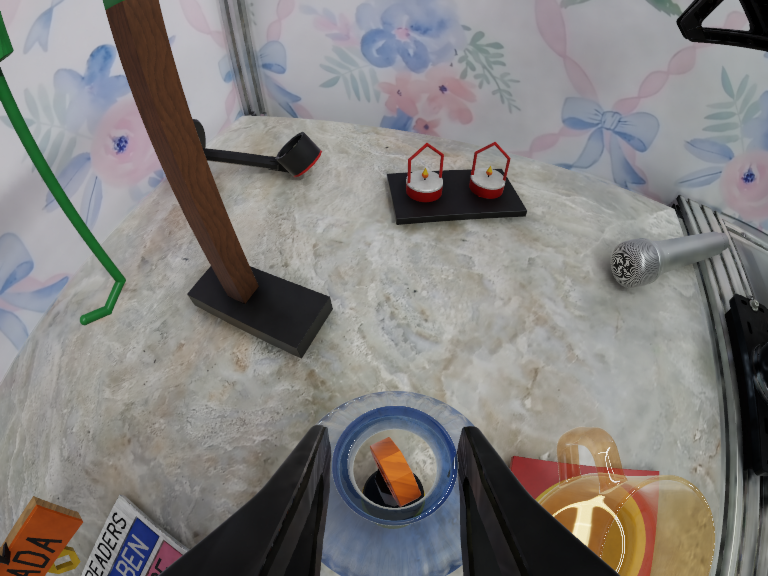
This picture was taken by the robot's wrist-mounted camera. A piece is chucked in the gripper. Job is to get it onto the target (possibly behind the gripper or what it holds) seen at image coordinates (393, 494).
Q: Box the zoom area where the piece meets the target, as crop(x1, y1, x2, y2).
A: crop(190, 236, 530, 576)
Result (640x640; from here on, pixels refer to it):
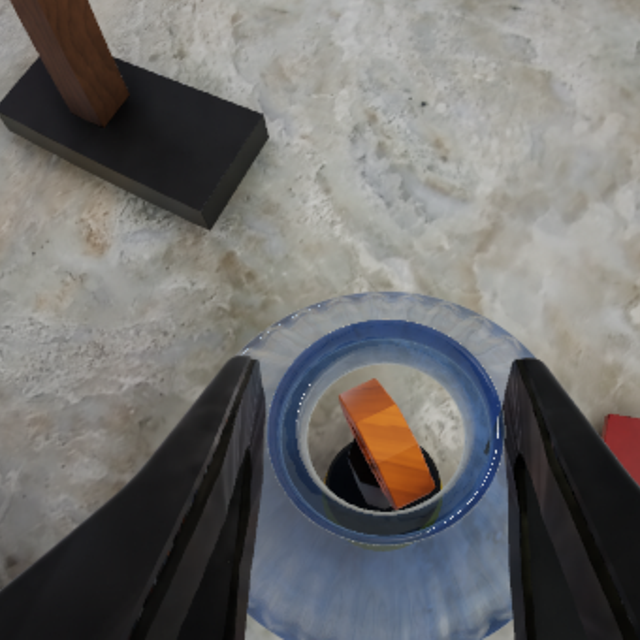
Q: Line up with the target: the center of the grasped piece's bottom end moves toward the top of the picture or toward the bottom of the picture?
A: down
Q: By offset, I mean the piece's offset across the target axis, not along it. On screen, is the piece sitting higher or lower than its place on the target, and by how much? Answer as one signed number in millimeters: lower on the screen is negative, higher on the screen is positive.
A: +2 mm
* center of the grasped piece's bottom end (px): (384, 474)
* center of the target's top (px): (382, 486)
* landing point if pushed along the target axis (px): (384, 477)
